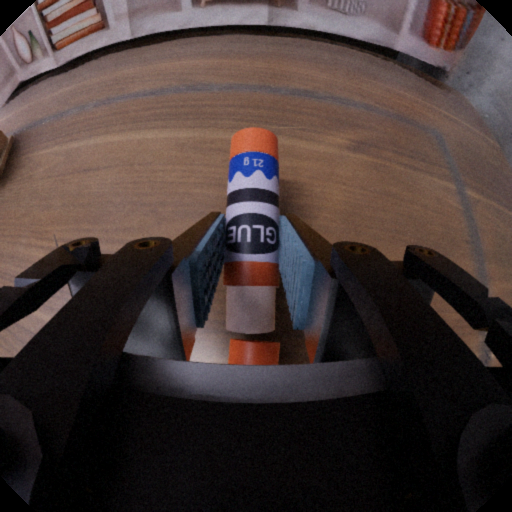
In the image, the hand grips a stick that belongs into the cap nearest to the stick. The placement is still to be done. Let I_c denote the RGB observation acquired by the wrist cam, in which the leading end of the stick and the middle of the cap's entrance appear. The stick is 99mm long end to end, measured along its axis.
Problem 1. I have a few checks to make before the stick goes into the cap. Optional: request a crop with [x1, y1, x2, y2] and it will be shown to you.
[110, 170, 360, 420]
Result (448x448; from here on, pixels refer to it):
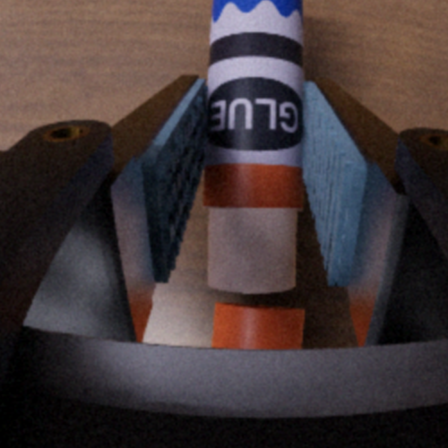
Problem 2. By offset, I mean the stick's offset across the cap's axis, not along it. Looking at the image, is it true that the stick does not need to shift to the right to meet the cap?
No
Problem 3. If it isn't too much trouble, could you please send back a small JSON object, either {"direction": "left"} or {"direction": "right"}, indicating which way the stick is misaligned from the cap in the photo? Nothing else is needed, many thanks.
{"direction": "left"}
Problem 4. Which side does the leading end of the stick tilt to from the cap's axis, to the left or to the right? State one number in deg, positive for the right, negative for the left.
4
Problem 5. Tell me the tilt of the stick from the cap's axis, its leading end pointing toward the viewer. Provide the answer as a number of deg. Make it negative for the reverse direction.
-12
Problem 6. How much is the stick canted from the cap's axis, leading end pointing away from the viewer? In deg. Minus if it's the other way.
12
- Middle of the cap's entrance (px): (260, 306)
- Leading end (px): (251, 284)
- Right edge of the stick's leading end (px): (295, 285)
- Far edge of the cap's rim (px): (259, 305)
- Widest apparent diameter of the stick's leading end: 87 px
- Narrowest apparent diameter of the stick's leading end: 16 px
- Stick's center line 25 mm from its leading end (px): (253, 190)
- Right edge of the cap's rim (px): (300, 309)
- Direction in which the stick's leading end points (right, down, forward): [-0.02, 0.99, -0.13]
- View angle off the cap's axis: 88 degrees
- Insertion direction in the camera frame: [-0.09, 0.94, -0.32]
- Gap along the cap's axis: 6.0 mm
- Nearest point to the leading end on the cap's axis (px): (261, 286)
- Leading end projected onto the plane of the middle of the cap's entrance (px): (249, 307)
